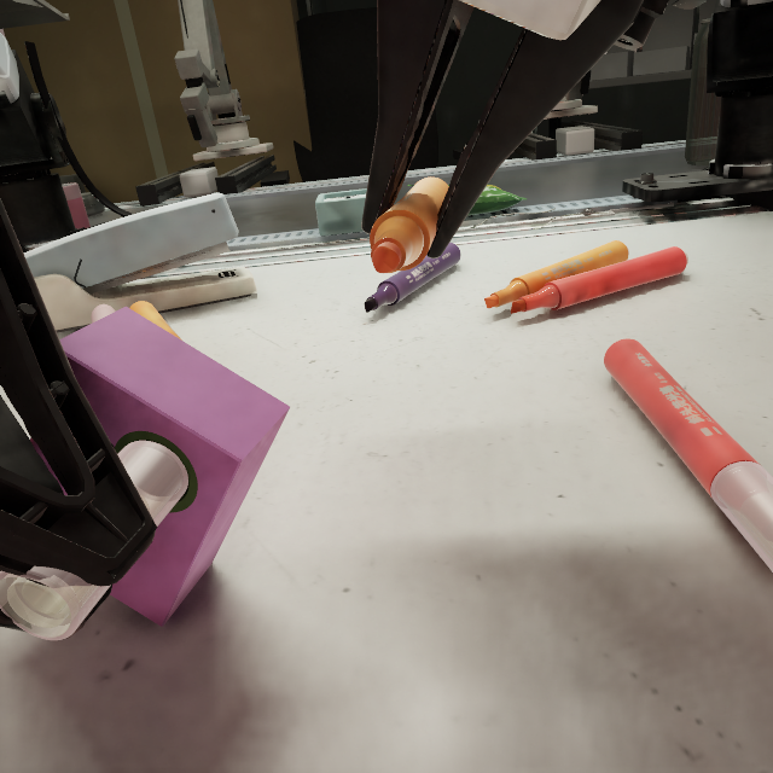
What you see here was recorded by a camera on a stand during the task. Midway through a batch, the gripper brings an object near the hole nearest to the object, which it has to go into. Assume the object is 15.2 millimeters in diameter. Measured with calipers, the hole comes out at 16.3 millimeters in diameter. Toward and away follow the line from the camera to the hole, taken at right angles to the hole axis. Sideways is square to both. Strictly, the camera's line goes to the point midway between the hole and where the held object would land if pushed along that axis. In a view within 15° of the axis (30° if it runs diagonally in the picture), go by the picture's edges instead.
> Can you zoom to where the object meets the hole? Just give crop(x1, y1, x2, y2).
crop(0, 350, 360, 710)
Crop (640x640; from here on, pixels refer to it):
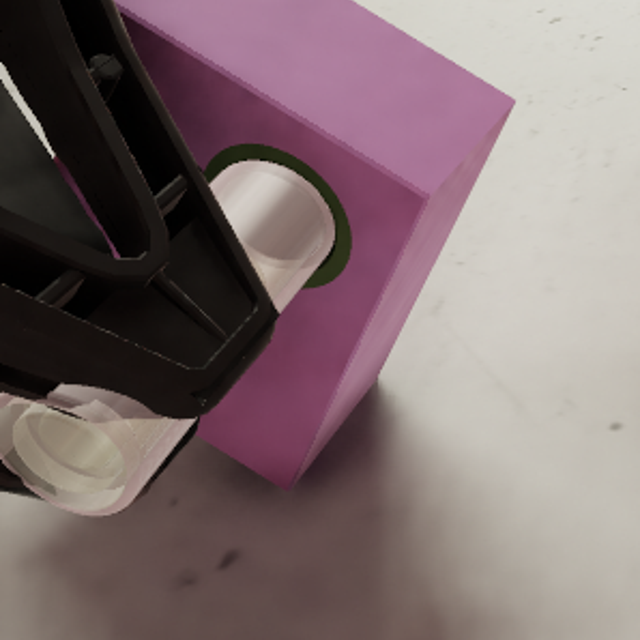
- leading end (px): (273, 215)
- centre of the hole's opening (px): (275, 218)
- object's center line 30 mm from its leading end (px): (108, 402)
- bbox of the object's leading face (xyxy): [212, 160, 335, 268]
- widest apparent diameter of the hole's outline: 138 px
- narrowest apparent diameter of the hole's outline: 95 px
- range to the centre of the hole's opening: 14.7 cm
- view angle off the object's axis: 47.1°
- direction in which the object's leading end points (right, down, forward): [0.20, -0.47, 0.86]
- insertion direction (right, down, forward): [0.28, -0.42, 0.86]
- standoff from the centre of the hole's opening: 3.5 mm
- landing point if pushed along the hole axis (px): (291, 199)
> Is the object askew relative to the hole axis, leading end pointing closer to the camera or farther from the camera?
farther
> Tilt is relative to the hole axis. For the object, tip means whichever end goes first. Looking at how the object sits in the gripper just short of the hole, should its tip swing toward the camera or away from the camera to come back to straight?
Its tip should swing 1.7° toward the camera.
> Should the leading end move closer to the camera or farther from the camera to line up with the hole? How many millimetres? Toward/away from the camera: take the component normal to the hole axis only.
farther, 4.2 mm
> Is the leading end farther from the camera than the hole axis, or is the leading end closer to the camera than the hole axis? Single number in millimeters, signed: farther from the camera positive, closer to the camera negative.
-4.2
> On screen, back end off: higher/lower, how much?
Lower, 4.7°
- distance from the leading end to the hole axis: 4.2 mm
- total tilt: 5.0°
